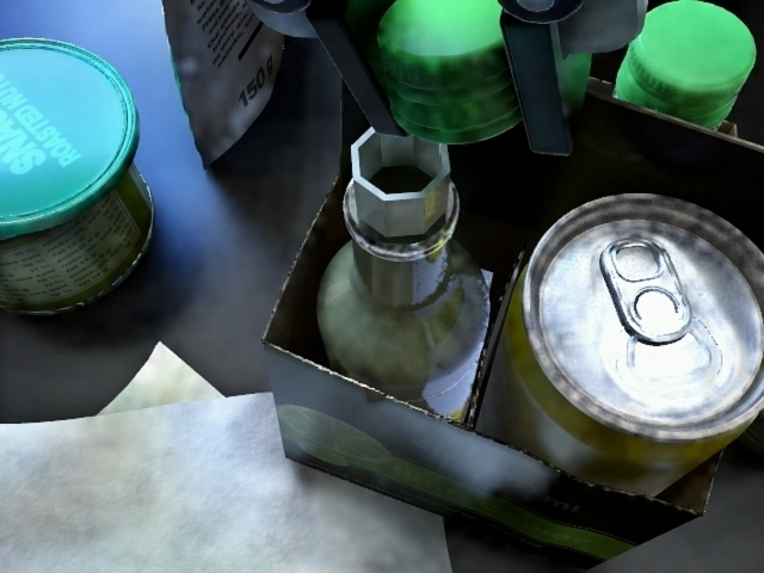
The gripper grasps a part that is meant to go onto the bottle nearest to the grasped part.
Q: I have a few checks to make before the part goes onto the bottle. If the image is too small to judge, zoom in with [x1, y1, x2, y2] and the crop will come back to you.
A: [280, 0, 660, 380]
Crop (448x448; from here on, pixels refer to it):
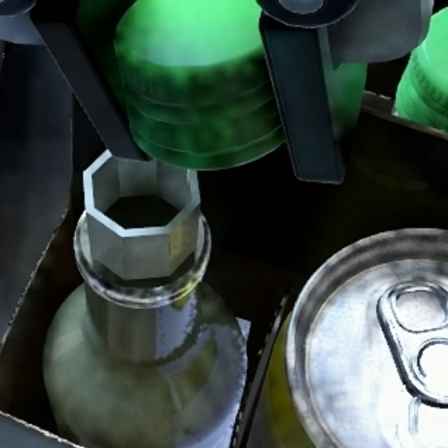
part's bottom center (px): x=218, y=120
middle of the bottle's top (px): x=141, y=186
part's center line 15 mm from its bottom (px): x=205, y=30
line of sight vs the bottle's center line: 36°

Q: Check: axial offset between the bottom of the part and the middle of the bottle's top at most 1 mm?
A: no
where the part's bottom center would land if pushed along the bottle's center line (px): x=210, y=195
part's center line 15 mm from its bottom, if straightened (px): x=225, y=46

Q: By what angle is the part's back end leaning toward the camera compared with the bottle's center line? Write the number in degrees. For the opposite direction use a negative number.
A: -13

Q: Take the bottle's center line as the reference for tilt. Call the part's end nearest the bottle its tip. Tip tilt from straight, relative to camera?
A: 13° toward the camera.

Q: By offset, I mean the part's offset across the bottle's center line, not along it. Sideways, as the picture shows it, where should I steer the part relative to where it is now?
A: Further left

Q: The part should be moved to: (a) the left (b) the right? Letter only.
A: a

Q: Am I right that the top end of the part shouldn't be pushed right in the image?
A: No

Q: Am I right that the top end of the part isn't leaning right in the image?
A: Yes

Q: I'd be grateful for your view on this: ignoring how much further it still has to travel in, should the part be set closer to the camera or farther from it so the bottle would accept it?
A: farther

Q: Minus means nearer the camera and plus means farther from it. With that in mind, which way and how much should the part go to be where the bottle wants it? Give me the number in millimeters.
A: +1 mm
